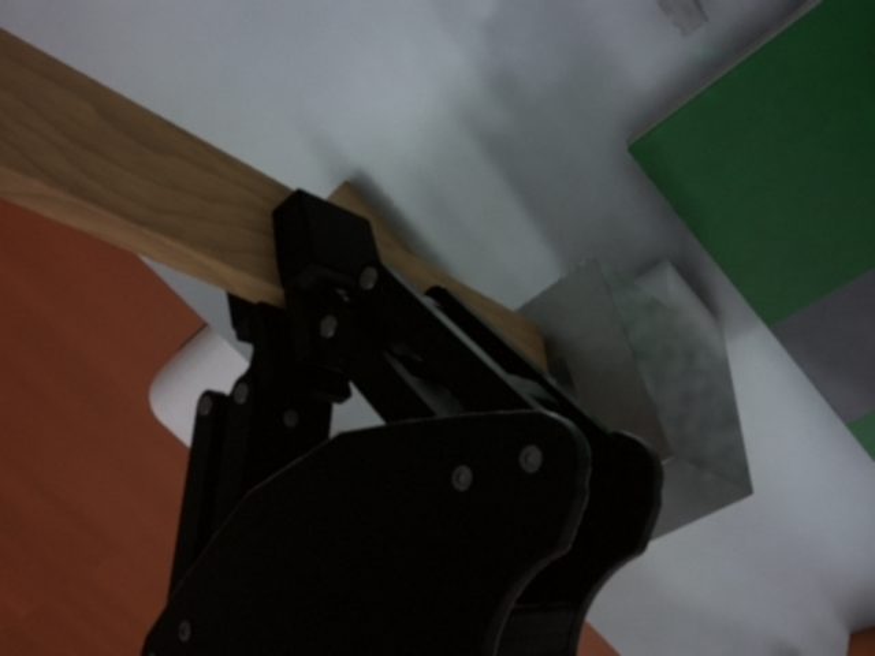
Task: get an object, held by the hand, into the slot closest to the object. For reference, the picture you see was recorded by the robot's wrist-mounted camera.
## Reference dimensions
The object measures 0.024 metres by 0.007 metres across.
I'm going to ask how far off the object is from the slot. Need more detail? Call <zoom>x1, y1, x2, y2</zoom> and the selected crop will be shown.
<zoom>390, 210, 680, 500</zoom>
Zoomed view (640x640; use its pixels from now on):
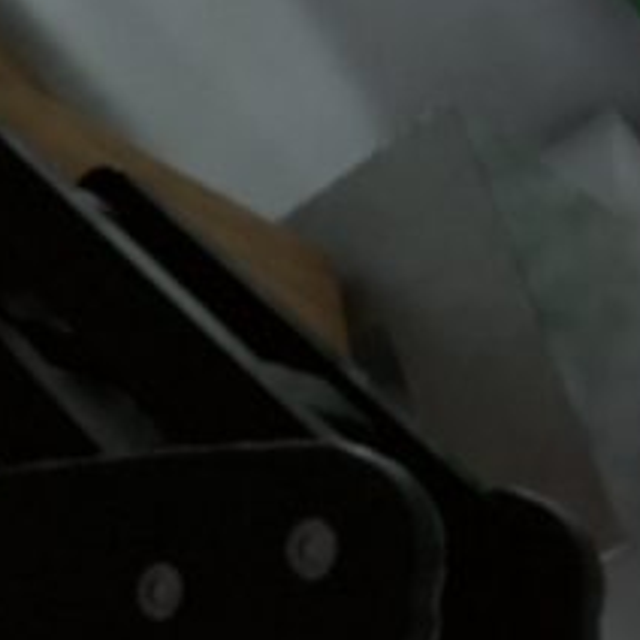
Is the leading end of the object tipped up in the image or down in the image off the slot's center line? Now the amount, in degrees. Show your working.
Leading end at (325, 355)
10 mm back along its center line: (272, 329)
If it were straight, that would be at (271, 328)
The difference has a component of 0.8 px down in the image
At about 9.11 px/mm, that's 0.8 / 9.11 = 0.1 mm
Its rear end leans asin(0.1 / 10) = 1° that way, so its leading end points up in the image
Answer: 1° up
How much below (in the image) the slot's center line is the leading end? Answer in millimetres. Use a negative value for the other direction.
-4.5
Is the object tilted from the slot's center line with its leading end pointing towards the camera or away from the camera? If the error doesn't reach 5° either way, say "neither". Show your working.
Leading end at (325, 355)
10 mm back along its center line: (272, 329)
If it were straight, that would be at (271, 328)
The difference has a component of 1.2 px towards the camera
At about 6.67 px/mm, that's 1.2 / 6.67 = 0.2 mm
Its rear end leans asin(0.2 / 10) = 1° that way, so its leading end points away from the camera
Answer: neither
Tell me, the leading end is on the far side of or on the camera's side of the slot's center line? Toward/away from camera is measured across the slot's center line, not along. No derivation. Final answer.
far side
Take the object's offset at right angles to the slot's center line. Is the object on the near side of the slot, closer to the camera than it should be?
No
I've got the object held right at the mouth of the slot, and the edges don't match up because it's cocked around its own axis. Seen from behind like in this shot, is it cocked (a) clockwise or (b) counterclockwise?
a
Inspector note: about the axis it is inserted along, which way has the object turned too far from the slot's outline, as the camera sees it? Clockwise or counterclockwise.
clockwise
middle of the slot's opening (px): (387, 430)
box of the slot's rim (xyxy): [330, 320, 450, 547]
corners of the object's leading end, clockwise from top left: (286, 276), (334, 252), (367, 441), (316, 463)
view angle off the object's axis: 40°
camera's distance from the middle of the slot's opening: 19.4 cm
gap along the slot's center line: 1.2 mm
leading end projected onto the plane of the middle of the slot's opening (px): (331, 358)
